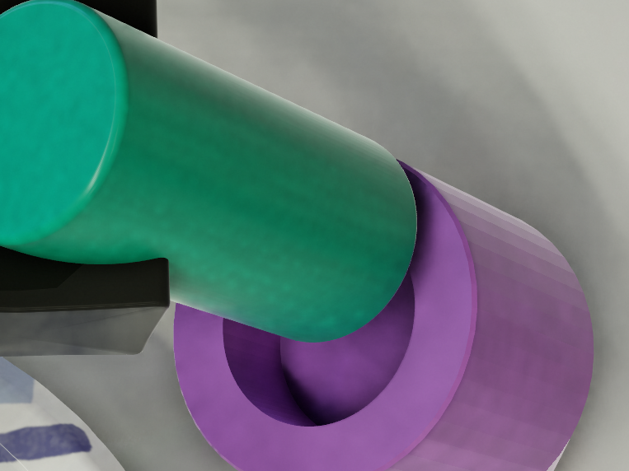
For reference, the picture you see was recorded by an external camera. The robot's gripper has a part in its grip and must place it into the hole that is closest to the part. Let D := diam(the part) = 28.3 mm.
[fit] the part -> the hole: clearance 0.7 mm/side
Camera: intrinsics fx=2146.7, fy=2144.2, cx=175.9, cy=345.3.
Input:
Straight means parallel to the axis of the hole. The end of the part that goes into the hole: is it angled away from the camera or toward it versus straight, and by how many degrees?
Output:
Toward the camera, 4°

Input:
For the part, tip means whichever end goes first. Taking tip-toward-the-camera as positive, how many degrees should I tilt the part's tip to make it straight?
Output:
-4 degrees

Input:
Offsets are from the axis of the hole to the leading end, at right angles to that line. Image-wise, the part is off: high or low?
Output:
High

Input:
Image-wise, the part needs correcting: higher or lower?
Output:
Lower

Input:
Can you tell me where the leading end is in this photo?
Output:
(328, 238)

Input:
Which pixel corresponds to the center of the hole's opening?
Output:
(316, 316)

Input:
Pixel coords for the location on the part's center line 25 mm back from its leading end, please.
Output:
(215, 194)

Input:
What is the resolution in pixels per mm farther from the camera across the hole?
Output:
6.3

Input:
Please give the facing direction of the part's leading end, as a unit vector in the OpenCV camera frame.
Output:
[0.61, 0.18, 0.77]

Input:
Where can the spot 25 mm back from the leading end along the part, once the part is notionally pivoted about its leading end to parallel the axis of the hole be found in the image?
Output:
(225, 197)

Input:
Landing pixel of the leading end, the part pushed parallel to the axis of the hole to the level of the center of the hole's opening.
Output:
(341, 244)
